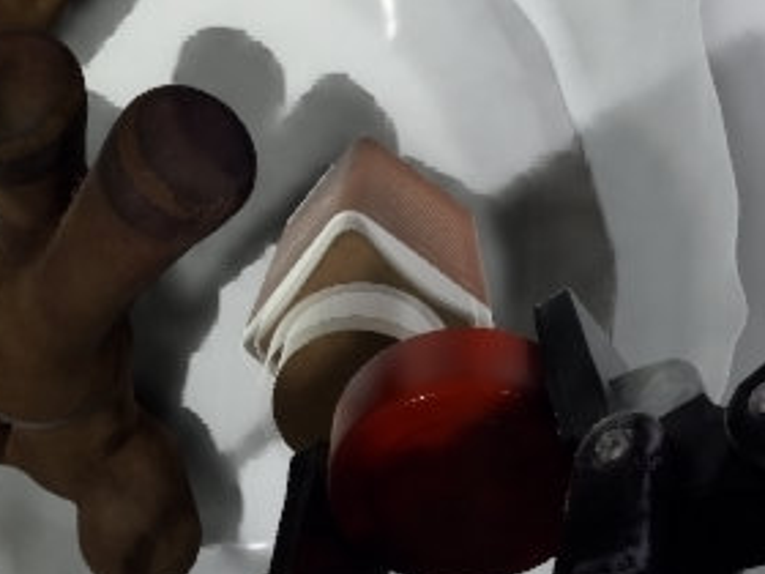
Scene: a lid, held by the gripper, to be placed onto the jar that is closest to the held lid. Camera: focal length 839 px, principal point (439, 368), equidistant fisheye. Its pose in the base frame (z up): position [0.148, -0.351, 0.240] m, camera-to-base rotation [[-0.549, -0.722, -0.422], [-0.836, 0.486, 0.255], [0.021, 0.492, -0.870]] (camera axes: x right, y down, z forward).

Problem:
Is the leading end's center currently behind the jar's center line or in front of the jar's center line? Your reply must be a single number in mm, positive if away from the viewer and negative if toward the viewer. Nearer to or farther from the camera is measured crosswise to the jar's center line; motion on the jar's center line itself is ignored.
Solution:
-3.9

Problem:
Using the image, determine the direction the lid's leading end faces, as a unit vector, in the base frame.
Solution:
[0.08, -0.06, -1.00]

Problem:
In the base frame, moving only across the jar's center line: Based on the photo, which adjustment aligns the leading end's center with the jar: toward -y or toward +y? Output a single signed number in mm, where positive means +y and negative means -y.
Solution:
17.5

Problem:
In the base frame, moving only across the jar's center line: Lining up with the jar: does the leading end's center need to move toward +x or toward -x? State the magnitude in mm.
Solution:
+x, 7.7 mm

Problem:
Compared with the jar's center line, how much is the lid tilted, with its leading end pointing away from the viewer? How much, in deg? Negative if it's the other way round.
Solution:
-6

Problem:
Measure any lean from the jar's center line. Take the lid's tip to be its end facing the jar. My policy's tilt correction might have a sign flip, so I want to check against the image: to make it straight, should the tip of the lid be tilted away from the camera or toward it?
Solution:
The tip should be tilted away from the camera.

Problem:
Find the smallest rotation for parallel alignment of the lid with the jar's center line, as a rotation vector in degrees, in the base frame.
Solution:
[3, 4, 0]

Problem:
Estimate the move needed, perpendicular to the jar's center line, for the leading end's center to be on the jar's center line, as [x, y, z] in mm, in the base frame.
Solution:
[7.7, 17.5, 0.0]

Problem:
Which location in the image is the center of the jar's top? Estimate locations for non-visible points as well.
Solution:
(357, 408)

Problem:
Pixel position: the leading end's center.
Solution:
(462, 436)

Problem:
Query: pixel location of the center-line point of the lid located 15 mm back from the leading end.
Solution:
(466, 497)

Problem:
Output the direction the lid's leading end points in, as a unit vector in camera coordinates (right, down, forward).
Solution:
[-0.02, -0.57, 0.82]

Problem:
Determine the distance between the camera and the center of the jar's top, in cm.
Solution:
15.6 cm

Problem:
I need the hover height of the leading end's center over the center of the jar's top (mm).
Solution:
14.3 mm

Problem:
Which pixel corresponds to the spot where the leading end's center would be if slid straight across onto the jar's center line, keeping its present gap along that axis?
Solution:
(352, 453)

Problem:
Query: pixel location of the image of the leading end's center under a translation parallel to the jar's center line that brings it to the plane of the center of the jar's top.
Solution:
(459, 392)

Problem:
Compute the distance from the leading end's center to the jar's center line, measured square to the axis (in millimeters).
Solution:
19.1 mm
